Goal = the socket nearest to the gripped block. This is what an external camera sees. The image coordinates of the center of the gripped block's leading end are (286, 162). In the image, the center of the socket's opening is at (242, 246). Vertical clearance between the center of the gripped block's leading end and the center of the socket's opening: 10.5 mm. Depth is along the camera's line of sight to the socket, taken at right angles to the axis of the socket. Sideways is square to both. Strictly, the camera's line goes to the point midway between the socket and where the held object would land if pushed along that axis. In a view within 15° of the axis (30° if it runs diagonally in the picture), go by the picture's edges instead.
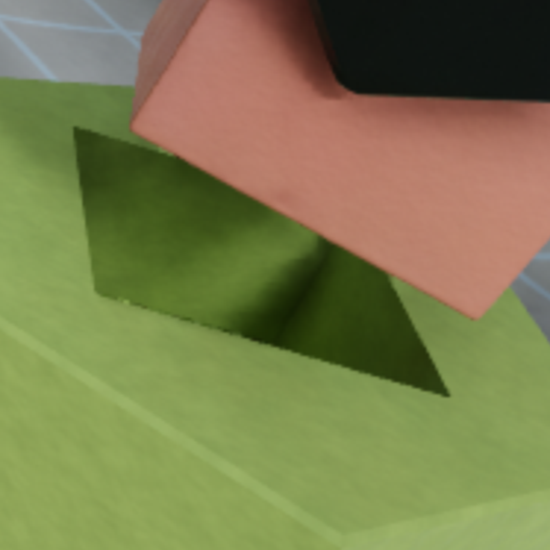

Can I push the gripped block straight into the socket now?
Not yet. Swing the gripped block's top 6° to the left and 6° nearer to the camera, pivoting on its lower end. Twist it 11° anticlockwise, as seen from its top. Then slide it straight in.
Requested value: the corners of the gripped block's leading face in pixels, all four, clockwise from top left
(139, 38), (409, 184), (479, 326), (123, 133)
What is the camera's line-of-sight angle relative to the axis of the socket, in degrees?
66
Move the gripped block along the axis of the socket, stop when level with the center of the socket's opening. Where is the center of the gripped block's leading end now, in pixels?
(239, 247)
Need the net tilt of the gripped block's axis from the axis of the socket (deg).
9
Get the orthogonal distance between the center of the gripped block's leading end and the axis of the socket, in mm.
0.4
